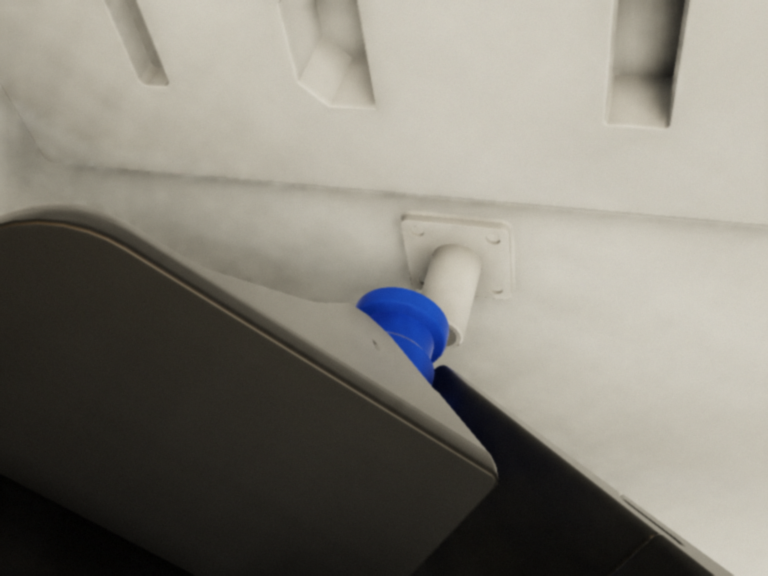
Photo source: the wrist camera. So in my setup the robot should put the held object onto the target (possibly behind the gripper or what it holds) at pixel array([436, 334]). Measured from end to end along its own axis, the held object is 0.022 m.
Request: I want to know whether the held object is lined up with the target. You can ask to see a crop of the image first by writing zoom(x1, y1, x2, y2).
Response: zoom(310, 240, 490, 420)
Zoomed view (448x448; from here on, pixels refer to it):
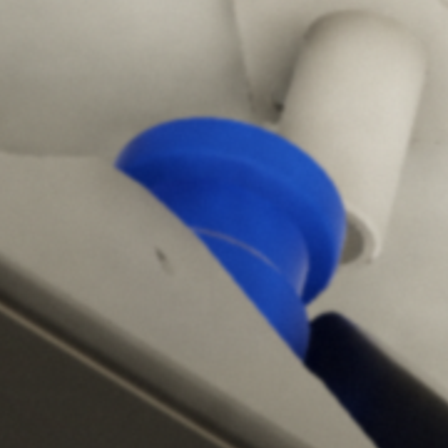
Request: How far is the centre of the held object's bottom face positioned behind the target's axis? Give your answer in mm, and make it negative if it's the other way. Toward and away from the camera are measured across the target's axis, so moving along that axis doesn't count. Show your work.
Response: Leading end at (228, 202), target at (314, 235)
Gap along the axis ≈ 2.1 mm
Pushed straight on, it lands at (236, 175)
Its miss has a component of 35.1 px toward the viewer
Scale that way ≈ 9.33 px/mm
Offset = 35.1 / 9.33 = 3.8 mm
=> -3.8
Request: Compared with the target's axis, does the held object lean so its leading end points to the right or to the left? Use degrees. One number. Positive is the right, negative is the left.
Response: 0
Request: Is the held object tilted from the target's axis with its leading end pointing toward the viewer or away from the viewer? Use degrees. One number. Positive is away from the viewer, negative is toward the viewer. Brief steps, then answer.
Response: Leading end at (228, 202)
10 mm back along its center line: (190, 325)
If it were straight, that would be at (184, 340)
The difference has a component of 14.6 px toward the viewer
At about 9.05 px/mm, that's 14.6 / 9.05 = 1.6 mm
Its tail end leans asin(1.6 / 10) = 9° that way, so its leading end points away from the viewer
=> 9
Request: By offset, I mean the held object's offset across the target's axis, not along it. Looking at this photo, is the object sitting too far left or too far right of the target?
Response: It's sitting too far left.
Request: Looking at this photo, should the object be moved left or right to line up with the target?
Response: It should be moved right.
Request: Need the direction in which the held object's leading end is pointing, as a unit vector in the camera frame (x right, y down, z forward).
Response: [0.23, -0.66, 0.71]
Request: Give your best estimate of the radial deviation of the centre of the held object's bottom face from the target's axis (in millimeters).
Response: 6.7 mm
